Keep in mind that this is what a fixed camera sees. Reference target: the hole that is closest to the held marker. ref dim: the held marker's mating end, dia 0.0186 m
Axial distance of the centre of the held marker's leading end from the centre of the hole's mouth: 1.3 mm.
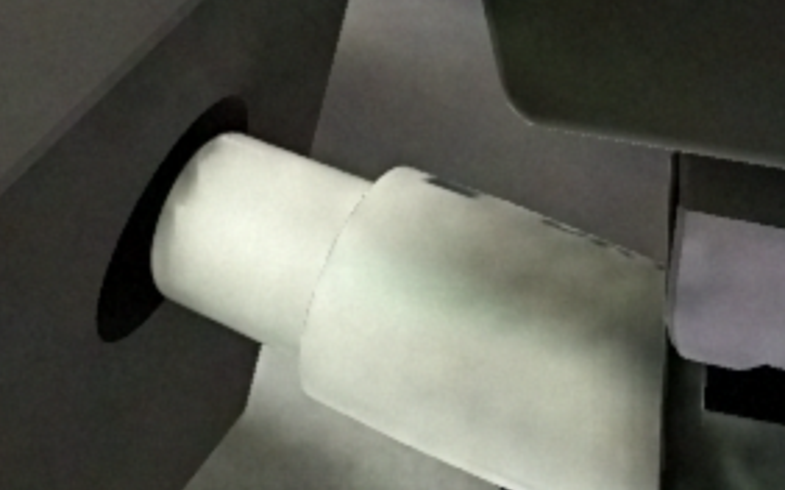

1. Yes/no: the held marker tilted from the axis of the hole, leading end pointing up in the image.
no
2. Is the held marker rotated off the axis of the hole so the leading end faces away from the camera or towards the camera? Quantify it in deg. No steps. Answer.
away, 7°
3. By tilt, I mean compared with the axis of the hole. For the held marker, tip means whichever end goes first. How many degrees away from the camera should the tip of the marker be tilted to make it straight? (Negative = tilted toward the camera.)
-7°
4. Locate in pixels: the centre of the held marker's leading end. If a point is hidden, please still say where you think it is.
[194, 210]
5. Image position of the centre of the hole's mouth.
[174, 218]
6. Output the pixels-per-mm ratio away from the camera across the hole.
3.7
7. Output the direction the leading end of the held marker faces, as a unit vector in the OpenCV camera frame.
[-0.90, -0.33, 0.28]
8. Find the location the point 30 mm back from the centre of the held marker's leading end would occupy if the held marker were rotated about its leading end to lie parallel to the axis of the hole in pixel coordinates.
[550, 399]
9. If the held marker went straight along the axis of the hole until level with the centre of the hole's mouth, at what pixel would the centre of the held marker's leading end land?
[179, 203]
